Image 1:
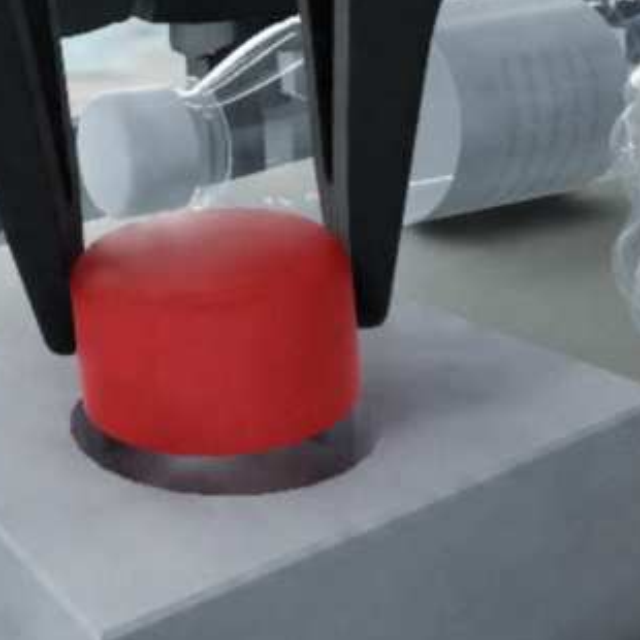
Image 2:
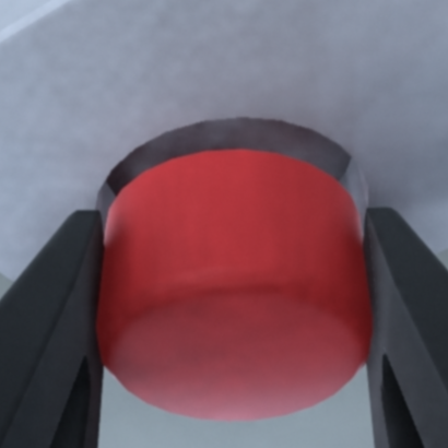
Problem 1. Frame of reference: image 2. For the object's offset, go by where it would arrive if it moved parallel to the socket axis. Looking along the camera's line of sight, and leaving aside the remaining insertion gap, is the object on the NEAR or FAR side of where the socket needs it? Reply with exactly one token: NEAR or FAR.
NEAR

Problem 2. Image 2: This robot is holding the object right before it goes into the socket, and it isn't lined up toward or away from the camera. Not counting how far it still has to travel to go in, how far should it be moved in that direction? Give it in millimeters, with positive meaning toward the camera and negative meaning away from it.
-0.6 mm

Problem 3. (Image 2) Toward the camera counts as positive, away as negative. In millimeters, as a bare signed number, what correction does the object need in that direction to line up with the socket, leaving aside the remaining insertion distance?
-0.6

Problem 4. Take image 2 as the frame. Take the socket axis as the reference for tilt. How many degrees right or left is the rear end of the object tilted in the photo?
3.5° left.

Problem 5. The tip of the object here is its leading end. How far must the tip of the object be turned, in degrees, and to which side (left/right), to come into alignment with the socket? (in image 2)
3.5 degrees, left

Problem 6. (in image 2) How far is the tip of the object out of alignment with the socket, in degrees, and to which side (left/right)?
3.5 degrees, right
